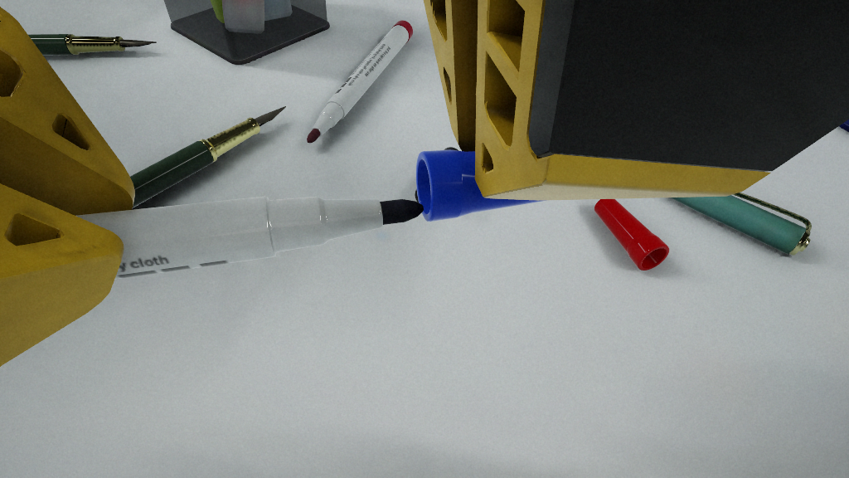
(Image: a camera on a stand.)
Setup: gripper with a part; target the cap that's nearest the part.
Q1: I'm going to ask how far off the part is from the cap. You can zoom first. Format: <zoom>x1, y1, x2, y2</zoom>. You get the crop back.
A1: <zoom>280, 110, 470, 300</zoom>
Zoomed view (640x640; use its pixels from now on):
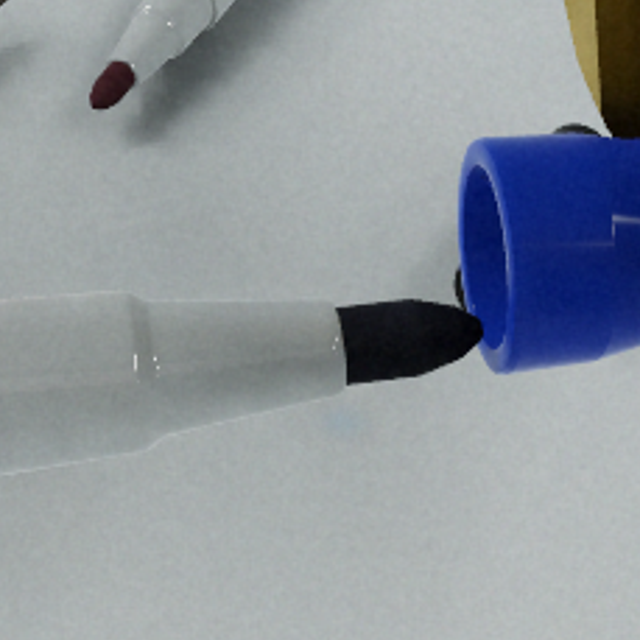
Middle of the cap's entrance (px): (482, 257)
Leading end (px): (481, 329)
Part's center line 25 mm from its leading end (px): (46, 382)
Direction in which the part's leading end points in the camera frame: [0.97, -0.13, 0.20]
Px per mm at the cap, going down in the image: 17.2

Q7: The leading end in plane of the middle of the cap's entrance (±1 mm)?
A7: Yes
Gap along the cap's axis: 0 mm
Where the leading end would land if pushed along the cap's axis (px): (489, 328)
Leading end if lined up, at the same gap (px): (474, 258)
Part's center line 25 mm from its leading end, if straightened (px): (45, 376)

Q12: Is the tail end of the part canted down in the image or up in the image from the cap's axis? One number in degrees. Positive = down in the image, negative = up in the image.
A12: 1

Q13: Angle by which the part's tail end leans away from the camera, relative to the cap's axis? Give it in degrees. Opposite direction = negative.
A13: 1
